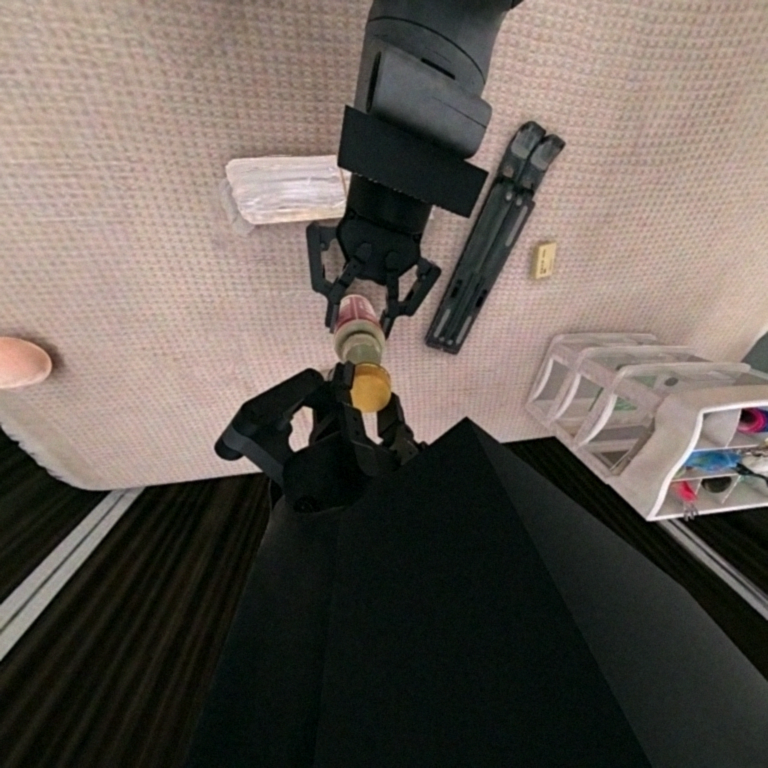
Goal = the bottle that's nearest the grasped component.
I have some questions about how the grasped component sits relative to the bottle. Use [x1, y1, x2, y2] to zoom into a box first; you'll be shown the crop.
[310, 320, 410, 420]
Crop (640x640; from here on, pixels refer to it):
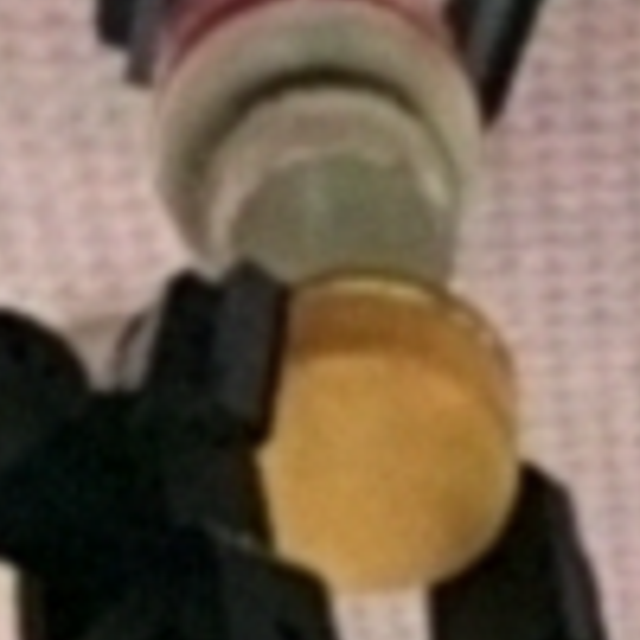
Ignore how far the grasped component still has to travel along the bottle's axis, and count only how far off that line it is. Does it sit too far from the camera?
Yes.
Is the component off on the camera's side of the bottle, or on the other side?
the other side
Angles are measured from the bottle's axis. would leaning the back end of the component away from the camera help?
no
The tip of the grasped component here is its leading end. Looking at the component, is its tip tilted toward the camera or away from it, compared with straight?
toward
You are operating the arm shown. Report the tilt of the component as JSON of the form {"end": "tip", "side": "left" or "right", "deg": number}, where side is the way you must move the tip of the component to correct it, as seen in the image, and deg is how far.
{"end": "tip", "side": "left", "deg": 10}
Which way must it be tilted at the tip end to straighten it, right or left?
left
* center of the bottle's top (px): (335, 260)
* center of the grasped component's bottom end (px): (370, 397)
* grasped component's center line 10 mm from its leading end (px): (363, 443)
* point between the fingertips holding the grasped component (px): (362, 445)
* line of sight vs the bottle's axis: 25 degrees
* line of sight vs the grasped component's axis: 36 degrees
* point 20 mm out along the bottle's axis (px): (344, 326)
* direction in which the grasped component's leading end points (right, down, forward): [0.03, -0.59, 0.80]
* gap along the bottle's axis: 19.6 mm
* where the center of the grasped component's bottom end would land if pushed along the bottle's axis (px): (359, 328)
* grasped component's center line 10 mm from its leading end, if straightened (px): (376, 437)
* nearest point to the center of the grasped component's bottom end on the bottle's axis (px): (344, 325)
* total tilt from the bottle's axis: 11 degrees
